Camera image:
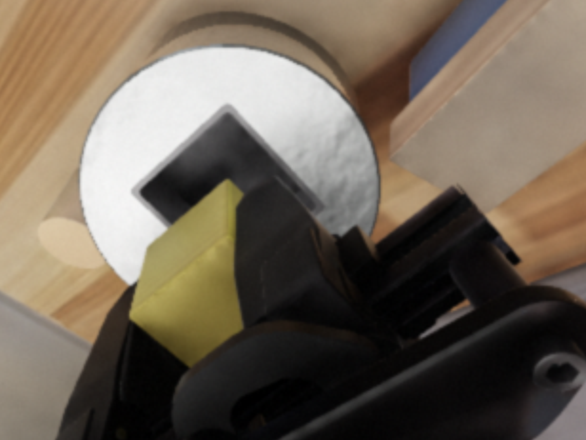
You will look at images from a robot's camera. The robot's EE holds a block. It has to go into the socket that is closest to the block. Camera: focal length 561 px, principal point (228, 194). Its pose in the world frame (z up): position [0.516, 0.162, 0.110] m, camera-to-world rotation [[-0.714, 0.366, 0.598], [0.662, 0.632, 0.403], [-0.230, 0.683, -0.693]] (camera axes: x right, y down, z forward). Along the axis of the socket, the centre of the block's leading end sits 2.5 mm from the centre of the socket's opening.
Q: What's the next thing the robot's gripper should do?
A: Swing the block's back end 3° left, pivoting on its leading end. Shift the block 1.6 mm left and 12.8 mm toward the camera. Then slide it straight in.

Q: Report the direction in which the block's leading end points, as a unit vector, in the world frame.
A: [0.39, 0.10, -0.91]

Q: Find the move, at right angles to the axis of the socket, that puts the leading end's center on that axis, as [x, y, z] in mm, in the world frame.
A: [-7.3, -9.6, -4.6]

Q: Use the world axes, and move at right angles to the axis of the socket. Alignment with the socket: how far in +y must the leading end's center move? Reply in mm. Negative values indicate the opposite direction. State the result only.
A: -9.6

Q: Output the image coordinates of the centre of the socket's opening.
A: (227, 199)

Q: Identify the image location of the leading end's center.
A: (226, 251)

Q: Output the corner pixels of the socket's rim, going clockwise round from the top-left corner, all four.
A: (137, 191), (227, 110), (318, 206), (226, 277)

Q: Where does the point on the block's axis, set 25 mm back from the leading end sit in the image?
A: (226, 312)

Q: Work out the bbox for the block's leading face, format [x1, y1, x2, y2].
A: [145, 175, 307, 318]

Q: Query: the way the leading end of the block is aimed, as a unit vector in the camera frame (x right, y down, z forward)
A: [0.00, -0.41, 0.91]

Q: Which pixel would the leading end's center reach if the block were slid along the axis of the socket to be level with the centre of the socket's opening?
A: (227, 246)

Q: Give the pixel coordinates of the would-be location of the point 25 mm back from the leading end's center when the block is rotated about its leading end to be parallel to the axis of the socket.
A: (219, 310)
